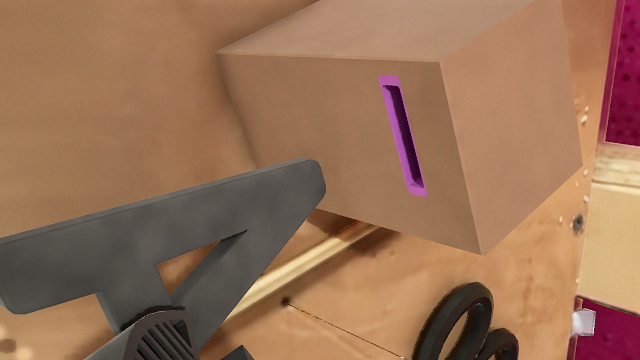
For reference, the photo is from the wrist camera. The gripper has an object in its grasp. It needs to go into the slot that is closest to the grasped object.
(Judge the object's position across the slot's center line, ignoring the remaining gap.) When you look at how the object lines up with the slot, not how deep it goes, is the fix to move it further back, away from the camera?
No
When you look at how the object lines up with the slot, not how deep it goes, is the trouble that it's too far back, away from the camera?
Yes
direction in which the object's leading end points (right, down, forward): [0.65, -0.46, 0.60]
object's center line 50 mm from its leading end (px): (89, 333)
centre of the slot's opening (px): (403, 137)
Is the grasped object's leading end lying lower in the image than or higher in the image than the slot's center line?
higher
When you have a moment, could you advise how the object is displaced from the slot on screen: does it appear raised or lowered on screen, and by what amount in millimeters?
Raised, 3.7 mm
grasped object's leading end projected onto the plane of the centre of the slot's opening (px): (390, 124)
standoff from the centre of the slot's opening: 21.1 mm
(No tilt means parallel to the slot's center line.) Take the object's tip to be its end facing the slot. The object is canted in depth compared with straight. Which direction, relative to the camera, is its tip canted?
Away from the camera
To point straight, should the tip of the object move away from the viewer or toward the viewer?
toward
